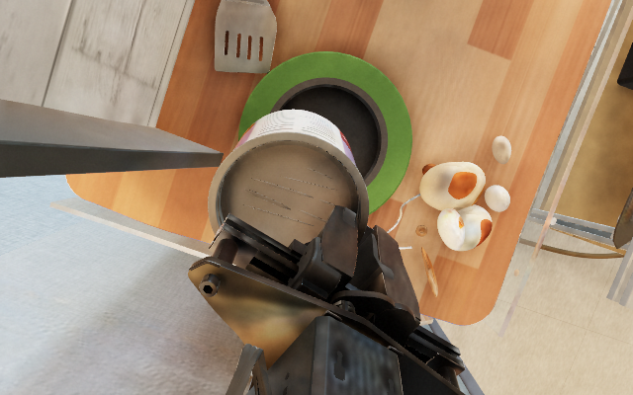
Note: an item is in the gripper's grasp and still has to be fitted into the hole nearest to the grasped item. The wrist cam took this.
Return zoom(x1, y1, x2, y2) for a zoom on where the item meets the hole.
zoom(160, 0, 420, 260)
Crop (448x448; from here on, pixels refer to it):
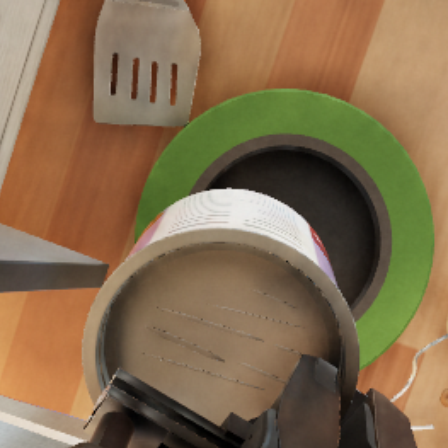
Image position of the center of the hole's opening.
[285, 243]
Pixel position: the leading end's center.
[230, 293]
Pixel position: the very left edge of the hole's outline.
[189, 242]
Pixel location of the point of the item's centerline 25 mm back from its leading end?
[226, 321]
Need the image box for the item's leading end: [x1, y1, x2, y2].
[126, 188, 334, 387]
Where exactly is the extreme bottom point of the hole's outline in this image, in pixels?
[285, 338]
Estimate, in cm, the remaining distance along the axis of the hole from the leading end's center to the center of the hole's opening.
Unclear from nearly end-on: about 2.80 to 5.50 cm. A look from the side would settle it.
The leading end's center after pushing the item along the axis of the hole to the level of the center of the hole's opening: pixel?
[231, 289]
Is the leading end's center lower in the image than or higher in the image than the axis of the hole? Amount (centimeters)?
1.58 cm lower
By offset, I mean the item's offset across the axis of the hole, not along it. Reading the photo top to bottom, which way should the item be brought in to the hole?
Toward the top
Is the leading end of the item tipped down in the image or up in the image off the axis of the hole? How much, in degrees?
16° up
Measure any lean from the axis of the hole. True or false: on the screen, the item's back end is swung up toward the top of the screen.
False
